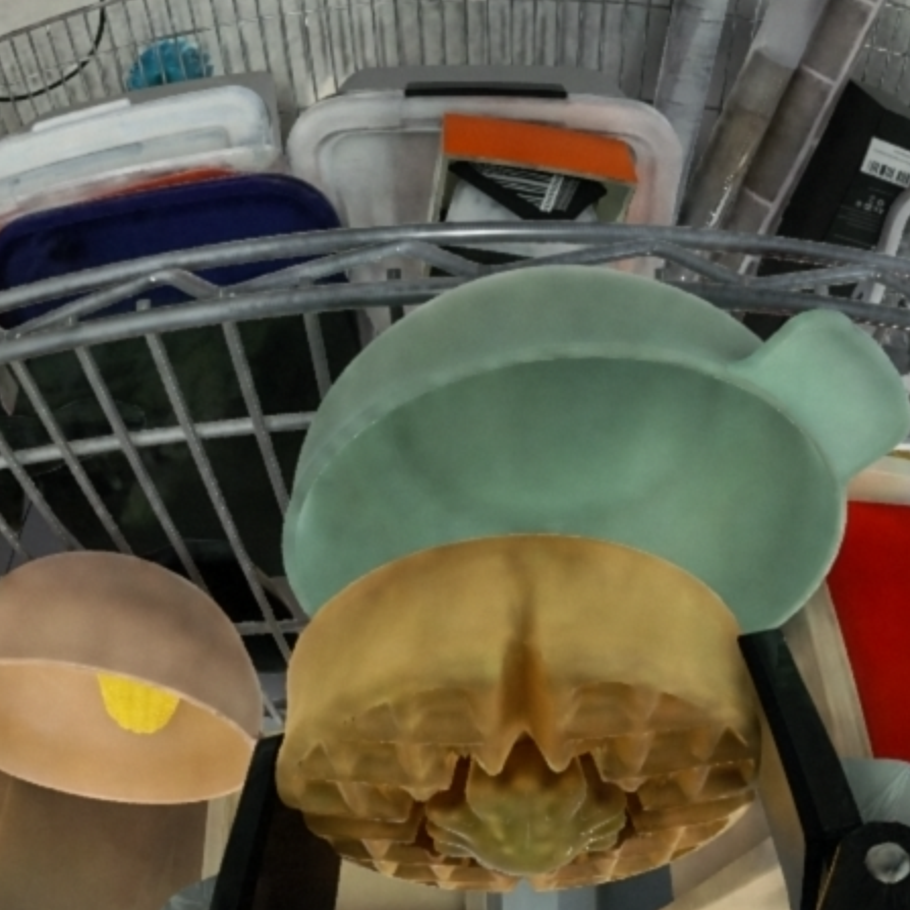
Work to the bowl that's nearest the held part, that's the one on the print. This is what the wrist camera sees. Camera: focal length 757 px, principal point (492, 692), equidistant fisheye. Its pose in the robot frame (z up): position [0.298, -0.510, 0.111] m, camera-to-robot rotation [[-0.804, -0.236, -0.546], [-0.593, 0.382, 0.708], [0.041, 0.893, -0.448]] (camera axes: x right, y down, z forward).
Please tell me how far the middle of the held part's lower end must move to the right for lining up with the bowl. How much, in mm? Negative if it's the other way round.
10.9
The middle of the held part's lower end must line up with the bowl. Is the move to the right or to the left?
Right
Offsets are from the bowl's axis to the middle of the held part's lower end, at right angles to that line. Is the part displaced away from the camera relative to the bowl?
No
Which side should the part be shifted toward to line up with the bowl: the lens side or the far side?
the far side
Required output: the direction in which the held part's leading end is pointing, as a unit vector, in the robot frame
[-0.11, 0.12, -0.99]
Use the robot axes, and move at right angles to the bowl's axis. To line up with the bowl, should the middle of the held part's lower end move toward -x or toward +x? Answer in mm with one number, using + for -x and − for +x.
22.3
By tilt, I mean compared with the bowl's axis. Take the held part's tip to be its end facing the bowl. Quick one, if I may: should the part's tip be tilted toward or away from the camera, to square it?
Toward
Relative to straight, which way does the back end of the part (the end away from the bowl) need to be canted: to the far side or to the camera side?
Far side
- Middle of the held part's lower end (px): (518, 690)
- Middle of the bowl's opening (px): (568, 573)
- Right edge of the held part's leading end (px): (738, 672)
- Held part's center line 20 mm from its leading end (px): (524, 800)
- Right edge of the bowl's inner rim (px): (827, 555)
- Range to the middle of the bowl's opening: 16.0 cm
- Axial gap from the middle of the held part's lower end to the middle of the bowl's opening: 37.0 mm
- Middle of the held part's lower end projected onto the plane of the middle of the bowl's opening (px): (507, 514)
